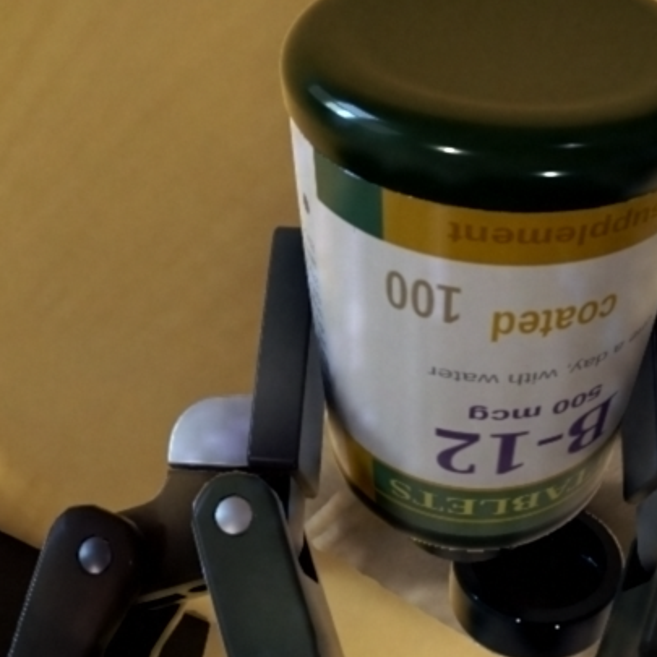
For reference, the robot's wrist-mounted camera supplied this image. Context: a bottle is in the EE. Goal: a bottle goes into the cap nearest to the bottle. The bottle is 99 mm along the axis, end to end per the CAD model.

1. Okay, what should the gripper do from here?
Swing the bottle's rear end 15° to the far side, pivoting on its leading end. Shift the bottle 16.8 mm right and 4.6 mm to the far side. Then slide it straight in.
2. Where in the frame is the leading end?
(466, 494)
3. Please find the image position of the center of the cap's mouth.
(539, 555)
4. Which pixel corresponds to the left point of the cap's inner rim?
(470, 548)
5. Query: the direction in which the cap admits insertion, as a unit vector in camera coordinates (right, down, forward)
[-0.07, 0.81, 0.59]
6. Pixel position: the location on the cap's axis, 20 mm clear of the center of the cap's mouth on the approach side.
(548, 491)
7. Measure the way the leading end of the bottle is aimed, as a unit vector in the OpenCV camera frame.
[-0.08, 0.63, 0.77]
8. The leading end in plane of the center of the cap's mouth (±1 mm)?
No
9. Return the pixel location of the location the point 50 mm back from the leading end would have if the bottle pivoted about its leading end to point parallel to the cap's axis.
(479, 274)
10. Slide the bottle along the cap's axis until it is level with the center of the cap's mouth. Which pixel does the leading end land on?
(462, 562)
